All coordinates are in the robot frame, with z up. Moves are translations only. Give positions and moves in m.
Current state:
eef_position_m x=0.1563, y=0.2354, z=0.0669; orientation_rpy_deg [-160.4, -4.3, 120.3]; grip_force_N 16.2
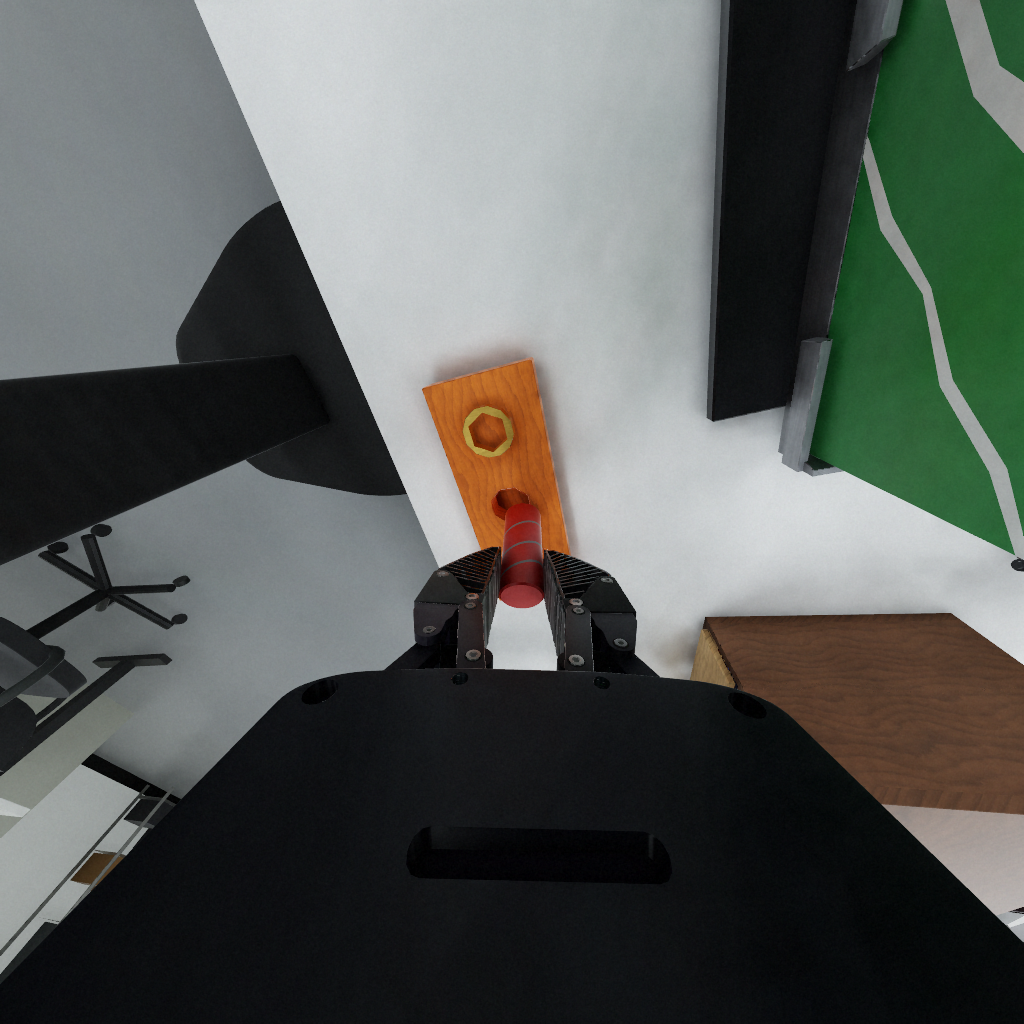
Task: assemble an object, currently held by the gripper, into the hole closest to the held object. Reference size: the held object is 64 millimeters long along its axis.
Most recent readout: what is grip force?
16.2 N

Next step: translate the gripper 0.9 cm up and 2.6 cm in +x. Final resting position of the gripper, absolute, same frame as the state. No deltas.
x=0.1823, y=0.2354, z=0.0759

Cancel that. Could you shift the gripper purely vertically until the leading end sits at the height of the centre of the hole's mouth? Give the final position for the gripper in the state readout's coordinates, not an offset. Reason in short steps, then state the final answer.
Now at x=0.1563, y=0.2354, z=0.0669
Move by x=0.0000, y=0.0000, z=-0.0046
x: 0.1563 + 0.0000 = 0.1563
y: 0.2354 + 0.0000 = 0.2354
z: 0.0669 - 0.0046 = 0.0623
So: x=0.1563, y=0.2354, z=0.0623
